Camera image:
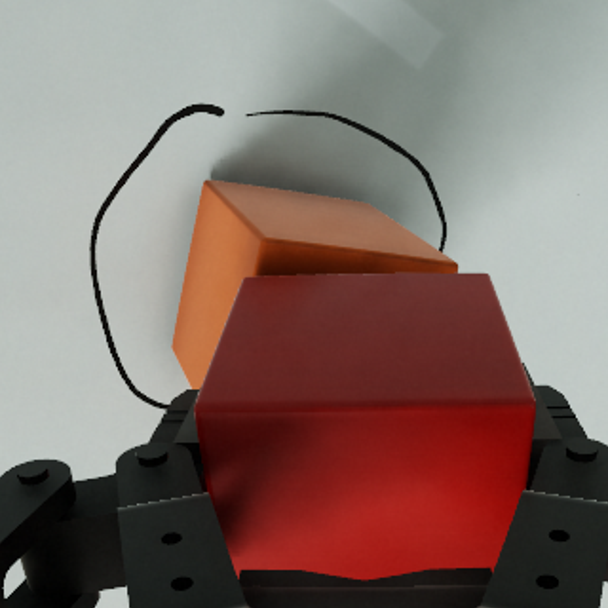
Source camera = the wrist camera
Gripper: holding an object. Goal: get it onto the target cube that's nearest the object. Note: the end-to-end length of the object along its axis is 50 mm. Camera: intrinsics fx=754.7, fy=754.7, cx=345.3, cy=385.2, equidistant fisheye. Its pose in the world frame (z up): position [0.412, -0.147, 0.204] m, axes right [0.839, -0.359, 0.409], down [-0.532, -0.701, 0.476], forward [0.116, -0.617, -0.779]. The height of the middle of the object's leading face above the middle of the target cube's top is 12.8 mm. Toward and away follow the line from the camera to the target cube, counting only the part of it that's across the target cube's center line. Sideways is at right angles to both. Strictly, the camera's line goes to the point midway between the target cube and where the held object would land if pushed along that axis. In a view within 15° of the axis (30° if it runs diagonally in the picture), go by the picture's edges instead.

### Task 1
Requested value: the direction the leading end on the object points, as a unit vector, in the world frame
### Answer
[0.39, -0.19, -0.90]

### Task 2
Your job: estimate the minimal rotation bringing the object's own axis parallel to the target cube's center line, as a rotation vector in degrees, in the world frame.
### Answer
[11, 23, 0]

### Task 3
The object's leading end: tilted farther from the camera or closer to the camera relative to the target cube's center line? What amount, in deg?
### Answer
17° farther

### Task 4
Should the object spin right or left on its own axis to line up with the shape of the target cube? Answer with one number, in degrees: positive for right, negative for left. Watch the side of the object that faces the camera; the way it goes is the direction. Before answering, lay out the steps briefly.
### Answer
Across its leading end, its midline runs from [252, 381] to [483, 378]
Matched to the target cube, that would run from [254, 350] to [476, 407]
So it's rolled about 17° left
Answer: 17

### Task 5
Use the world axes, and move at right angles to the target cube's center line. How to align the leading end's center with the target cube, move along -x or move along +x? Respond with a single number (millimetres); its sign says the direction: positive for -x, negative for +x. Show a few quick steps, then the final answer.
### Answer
Move right ≈ -0.5 mm, along [0.97, 0.22, 0.00]
Move farther from the camera ≈ -0.1 mm, along [0.22, -0.97, 0.00]
x: -0.5 × 0.97 + -0.1 × 0.22 = -0.5 mm
Answer: 0.5

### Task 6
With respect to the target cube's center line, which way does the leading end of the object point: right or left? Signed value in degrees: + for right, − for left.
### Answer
20

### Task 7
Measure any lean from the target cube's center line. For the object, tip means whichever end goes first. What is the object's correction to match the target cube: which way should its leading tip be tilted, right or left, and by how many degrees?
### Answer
Left, 20 degrees

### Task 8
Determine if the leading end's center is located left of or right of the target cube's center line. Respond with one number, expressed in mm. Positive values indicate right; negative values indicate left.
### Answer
0.5
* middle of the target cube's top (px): [341, 354]
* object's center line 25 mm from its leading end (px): [367, 446]
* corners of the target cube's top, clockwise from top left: [263, 239], [462, 265], [403, 445], [218, 447]
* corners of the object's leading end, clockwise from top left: [241, 274], [490, 270], [476, 470], [263, 473]
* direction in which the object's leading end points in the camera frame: [0.03, -0.51, 0.86]
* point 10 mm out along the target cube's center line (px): [360, 374]
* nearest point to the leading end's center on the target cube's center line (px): [366, 381]
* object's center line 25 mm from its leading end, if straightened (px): [424, 441]
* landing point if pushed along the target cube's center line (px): [343, 353]
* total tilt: 26°
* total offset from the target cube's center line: 0.5 mm
